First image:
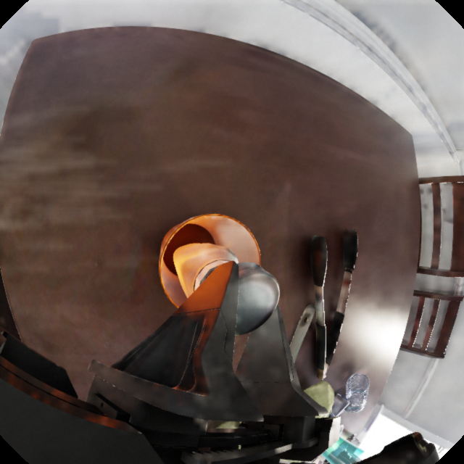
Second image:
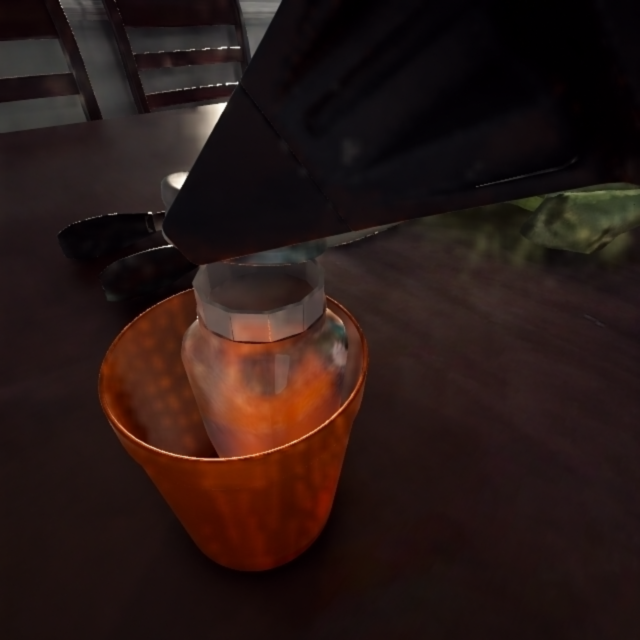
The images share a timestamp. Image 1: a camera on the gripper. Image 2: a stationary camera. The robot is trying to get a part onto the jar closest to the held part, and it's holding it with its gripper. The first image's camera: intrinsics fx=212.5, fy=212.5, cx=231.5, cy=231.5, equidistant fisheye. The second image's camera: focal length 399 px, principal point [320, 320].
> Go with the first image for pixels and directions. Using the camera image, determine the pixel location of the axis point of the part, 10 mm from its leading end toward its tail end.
[247, 303]

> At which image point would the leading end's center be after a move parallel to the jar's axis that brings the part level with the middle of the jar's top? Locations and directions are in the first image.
[231, 289]

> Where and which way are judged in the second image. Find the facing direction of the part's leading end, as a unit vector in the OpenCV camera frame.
[-0.13, 0.87, 0.47]

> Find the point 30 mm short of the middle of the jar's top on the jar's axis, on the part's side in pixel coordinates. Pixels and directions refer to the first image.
[248, 309]

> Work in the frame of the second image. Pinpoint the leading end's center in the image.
[248, 236]

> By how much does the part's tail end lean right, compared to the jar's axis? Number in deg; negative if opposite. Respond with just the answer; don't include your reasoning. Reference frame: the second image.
8.5

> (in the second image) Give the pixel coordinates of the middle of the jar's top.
[260, 275]

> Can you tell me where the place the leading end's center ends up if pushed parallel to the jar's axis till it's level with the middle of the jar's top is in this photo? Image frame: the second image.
[251, 270]

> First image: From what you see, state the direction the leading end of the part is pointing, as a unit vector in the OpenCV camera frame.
[-0.45, -0.26, 0.85]

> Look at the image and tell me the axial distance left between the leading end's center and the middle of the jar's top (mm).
10.4 mm

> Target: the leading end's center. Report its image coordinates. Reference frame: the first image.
[238, 294]

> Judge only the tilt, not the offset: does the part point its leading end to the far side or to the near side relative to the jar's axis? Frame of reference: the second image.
near side

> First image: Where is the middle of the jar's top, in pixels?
[225, 291]

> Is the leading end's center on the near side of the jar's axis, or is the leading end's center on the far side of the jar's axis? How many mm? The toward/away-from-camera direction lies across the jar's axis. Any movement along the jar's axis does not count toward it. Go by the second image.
far side, 2.9 mm

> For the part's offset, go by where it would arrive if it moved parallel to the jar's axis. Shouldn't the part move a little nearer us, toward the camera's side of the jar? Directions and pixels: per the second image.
Yes

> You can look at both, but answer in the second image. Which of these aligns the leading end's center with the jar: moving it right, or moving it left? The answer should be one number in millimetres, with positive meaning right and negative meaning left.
2.2

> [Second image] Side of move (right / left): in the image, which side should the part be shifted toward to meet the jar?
Right
